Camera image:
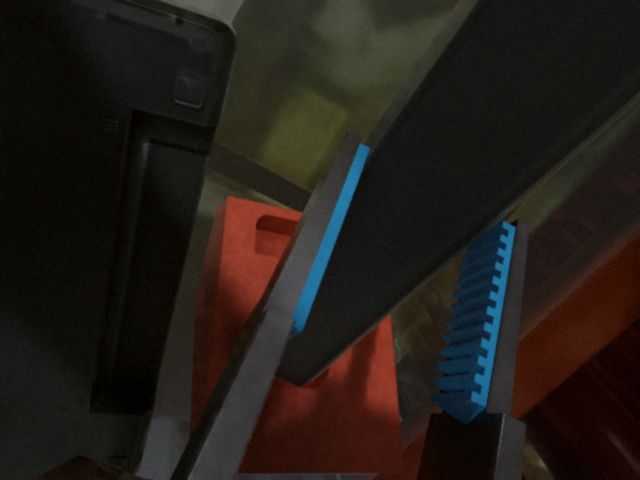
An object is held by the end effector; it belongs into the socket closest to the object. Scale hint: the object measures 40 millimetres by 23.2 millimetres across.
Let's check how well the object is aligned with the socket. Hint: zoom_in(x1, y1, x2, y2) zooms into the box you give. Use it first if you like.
zoom_in(140, 100, 470, 430)
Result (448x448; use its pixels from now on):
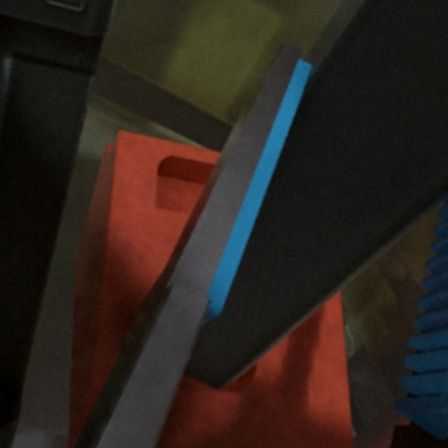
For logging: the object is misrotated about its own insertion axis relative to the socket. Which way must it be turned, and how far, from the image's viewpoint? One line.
counterclockwise 18.5 degrees
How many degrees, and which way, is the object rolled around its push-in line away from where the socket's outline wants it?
18.5° clockwise.
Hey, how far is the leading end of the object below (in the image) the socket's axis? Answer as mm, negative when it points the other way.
-1.5
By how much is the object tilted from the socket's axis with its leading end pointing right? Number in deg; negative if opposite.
-1.3
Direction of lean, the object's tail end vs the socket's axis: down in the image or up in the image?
Up
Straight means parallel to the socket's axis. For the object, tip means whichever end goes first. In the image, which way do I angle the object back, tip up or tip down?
Tip up
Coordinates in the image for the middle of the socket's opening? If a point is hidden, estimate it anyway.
(202,353)
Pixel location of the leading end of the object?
(189,342)
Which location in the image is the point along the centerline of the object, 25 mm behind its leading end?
(217,310)
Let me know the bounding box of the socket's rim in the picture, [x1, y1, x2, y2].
[142, 315, 256, 391]
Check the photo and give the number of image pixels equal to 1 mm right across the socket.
2.8
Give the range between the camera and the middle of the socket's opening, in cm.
21.8 cm
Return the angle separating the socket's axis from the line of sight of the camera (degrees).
23.3°
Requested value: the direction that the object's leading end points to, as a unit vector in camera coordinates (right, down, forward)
[-0.41, 0.57, 0.71]
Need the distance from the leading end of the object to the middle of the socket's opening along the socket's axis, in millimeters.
6.8 mm
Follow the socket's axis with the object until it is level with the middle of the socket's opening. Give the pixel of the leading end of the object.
(182,347)
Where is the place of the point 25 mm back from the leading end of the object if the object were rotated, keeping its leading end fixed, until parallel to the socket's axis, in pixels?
(215,322)
